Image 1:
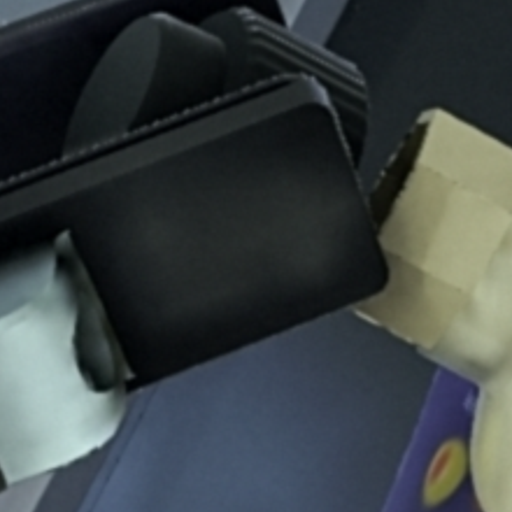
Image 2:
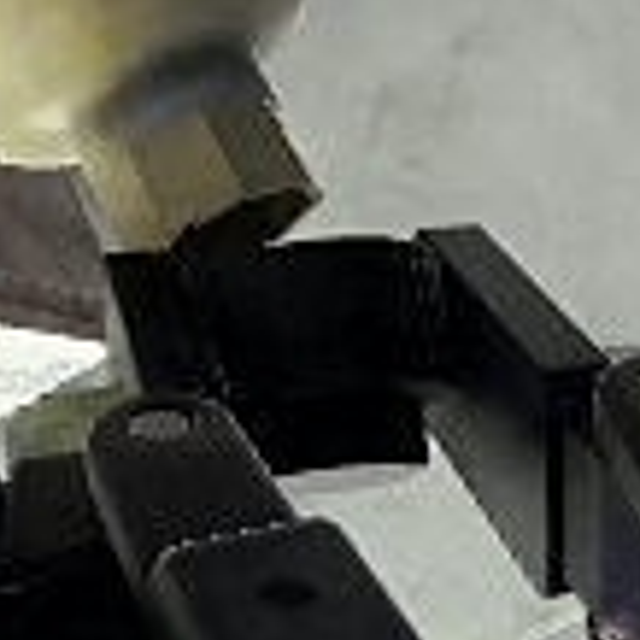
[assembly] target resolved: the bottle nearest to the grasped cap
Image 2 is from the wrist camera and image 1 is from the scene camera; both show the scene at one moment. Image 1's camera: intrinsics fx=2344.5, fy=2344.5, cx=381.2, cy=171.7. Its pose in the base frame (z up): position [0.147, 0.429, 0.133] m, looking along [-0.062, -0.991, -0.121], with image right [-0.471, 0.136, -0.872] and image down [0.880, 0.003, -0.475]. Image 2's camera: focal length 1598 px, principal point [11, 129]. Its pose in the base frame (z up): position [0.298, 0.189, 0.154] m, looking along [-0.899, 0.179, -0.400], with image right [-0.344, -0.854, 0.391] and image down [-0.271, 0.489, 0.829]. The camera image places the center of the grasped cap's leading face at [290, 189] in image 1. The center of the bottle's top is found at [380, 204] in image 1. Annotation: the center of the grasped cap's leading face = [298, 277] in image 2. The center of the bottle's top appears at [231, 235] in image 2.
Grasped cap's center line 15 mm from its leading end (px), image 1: [159, 124]
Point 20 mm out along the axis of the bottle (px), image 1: [197, 104]
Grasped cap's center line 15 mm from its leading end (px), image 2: [323, 424]
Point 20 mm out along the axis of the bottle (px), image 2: [320, 406]
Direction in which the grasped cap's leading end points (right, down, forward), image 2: [-0.10, -0.93, 0.36]
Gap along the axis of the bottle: 8 mm
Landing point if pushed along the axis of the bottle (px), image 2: [262, 210]
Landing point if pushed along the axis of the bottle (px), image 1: [361, 227]
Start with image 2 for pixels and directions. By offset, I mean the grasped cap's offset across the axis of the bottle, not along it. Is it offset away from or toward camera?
Toward
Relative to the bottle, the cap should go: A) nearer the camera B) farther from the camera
B
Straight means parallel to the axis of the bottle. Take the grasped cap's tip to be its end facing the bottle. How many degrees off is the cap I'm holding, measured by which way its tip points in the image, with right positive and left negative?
18°
